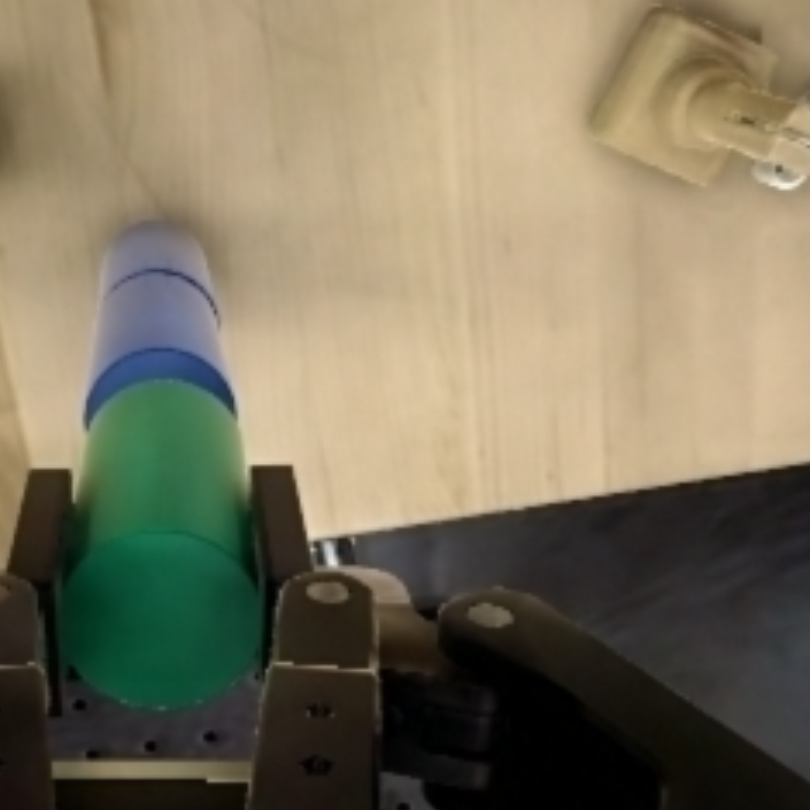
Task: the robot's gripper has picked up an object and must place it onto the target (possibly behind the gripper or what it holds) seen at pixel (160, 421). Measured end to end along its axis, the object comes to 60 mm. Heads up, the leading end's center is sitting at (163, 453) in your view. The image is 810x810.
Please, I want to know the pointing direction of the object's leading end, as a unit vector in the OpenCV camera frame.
[0.04, -0.42, 0.91]

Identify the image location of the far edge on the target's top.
(164, 492)

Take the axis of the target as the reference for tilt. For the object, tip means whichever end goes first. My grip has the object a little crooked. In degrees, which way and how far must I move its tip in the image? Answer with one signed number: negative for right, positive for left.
1.7°

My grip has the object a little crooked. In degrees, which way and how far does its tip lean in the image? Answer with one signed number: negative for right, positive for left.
-1.7°
